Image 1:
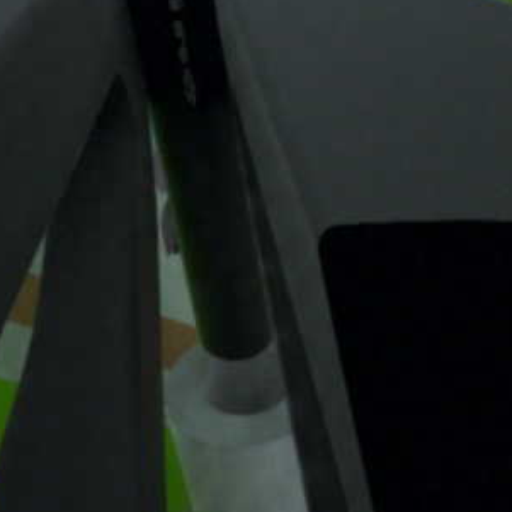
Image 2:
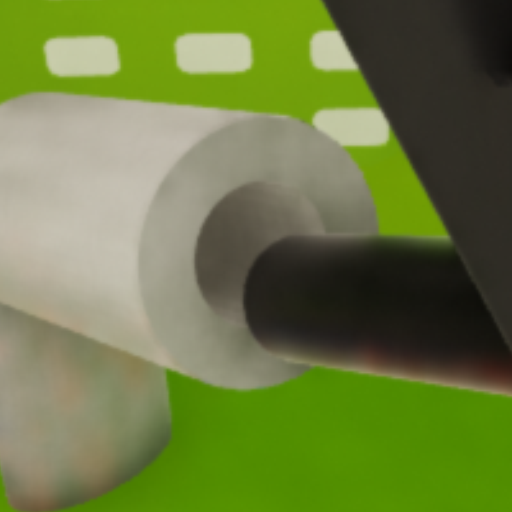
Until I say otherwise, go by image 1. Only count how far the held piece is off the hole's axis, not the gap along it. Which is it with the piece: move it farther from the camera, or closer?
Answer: Move it closer to the camera, 2.5 mm.

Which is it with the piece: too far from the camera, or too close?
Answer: Too far from the camera, 2.5 mm.

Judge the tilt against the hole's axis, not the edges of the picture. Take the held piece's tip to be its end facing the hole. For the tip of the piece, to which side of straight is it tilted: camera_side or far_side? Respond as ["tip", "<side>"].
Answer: ["tip", "far_side"]
